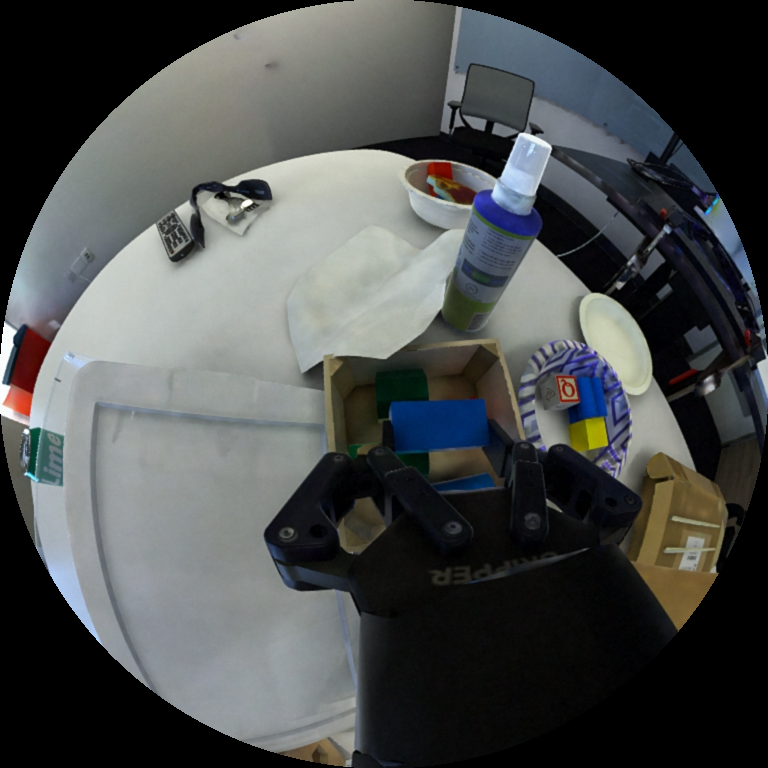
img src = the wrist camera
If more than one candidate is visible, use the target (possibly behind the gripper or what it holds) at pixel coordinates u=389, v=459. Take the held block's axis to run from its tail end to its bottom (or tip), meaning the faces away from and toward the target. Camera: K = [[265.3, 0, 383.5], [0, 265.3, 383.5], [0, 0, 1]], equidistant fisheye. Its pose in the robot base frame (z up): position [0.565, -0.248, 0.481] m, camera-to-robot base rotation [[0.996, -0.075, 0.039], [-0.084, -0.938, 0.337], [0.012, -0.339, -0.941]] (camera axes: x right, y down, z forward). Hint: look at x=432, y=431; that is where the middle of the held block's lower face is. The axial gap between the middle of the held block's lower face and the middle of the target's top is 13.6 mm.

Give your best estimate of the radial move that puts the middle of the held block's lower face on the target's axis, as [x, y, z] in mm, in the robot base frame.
[-30.6, -15.7, 0.0]
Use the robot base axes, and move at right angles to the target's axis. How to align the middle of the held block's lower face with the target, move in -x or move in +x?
-x
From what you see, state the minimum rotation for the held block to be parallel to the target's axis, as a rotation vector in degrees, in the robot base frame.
[-1, -1, 0]
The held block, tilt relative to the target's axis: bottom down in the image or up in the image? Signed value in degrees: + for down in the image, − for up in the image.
-1
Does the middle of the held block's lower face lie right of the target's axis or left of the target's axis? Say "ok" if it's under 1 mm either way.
Right
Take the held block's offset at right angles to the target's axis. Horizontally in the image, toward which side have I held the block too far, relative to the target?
The right.
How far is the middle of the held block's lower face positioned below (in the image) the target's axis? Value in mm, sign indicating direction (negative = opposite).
-18.2
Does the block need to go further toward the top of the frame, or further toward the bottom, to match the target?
Further toward the bottom
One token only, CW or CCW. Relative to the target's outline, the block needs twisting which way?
CCW
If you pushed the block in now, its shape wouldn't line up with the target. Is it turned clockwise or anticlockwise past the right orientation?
It's turned clockwise past it.
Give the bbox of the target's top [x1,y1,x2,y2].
[348, 449, 429, 469]
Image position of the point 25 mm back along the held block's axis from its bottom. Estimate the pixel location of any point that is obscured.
x=440, y=425
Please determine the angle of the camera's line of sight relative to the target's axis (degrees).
4°
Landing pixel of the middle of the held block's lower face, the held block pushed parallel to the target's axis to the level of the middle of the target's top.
x=428, y=434
